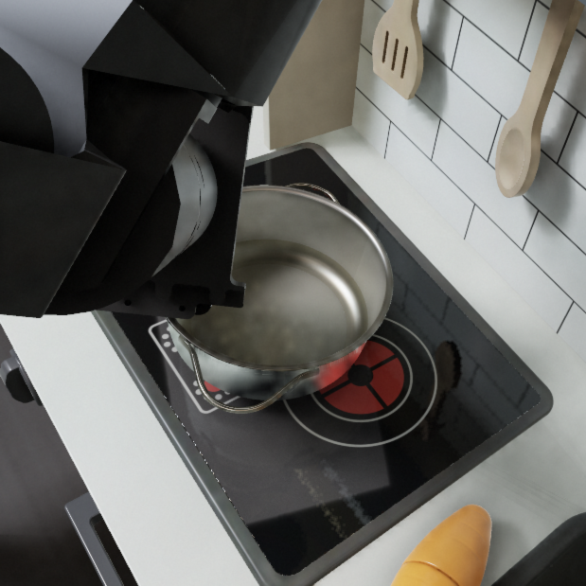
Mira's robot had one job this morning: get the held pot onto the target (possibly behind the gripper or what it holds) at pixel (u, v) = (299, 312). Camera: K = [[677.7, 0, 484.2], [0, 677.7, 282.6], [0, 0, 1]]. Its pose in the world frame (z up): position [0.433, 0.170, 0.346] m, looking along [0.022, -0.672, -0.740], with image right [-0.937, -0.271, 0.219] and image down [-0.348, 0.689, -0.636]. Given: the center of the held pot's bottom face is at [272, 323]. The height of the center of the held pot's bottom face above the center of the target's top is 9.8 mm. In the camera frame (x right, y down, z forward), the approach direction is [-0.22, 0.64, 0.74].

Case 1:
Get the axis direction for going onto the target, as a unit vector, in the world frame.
[0.00, 0.00, -1.00]
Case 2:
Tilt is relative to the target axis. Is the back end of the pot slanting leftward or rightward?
It slants rightward.
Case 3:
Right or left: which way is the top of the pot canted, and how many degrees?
Right, 5 degrees
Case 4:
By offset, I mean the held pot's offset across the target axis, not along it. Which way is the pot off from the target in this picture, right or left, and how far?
Left, 15.8 mm
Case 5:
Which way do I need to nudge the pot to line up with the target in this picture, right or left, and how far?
Right, 15.8 mm
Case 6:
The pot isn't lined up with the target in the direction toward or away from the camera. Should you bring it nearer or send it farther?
Farther
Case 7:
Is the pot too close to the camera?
Yes.
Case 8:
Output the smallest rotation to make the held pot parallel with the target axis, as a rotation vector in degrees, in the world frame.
[1, 6, 0]
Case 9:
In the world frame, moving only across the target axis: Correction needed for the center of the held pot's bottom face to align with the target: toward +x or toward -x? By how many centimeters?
0.75 cm -x
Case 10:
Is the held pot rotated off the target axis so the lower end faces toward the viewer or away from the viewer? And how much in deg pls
3° away
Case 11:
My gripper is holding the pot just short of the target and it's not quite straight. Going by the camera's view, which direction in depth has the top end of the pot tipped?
Toward the camera
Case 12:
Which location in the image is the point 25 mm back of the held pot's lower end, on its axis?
[275, 298]
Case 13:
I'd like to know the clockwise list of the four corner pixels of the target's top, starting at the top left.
[56, 226], [310, 145], [544, 399], [282, 585]
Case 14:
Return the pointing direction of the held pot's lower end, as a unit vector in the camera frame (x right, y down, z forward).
[-0.31, 0.59, 0.75]
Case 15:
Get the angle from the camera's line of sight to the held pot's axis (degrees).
33
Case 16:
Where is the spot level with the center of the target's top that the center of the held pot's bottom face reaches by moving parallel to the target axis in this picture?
[272, 333]
